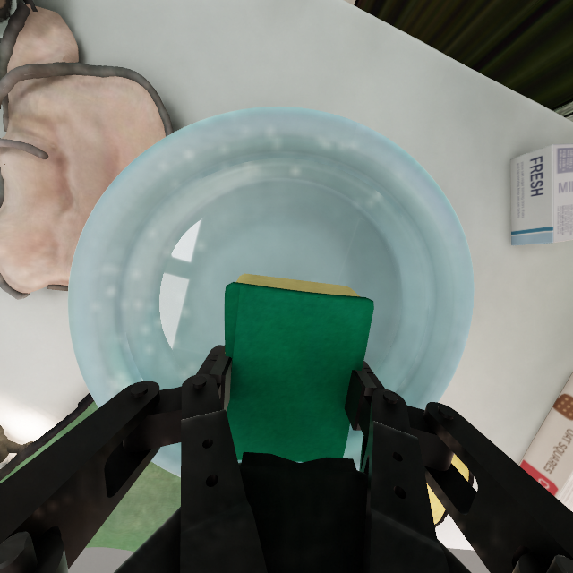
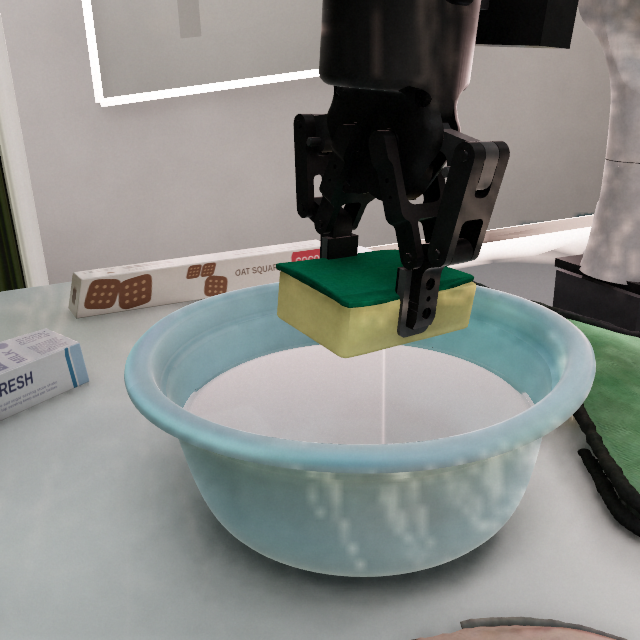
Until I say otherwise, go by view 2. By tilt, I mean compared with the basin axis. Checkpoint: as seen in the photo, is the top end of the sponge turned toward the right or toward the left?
right

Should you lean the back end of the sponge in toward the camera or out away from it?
away

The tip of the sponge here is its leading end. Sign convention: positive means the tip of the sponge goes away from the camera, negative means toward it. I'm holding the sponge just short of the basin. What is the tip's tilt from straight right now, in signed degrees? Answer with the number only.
2

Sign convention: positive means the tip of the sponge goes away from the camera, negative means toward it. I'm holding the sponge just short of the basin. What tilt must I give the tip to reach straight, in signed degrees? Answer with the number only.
-2

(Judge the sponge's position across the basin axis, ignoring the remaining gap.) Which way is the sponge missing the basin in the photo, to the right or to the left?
It's missing it to the right.

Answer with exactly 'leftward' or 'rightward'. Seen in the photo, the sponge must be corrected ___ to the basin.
leftward

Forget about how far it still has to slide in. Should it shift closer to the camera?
Yes
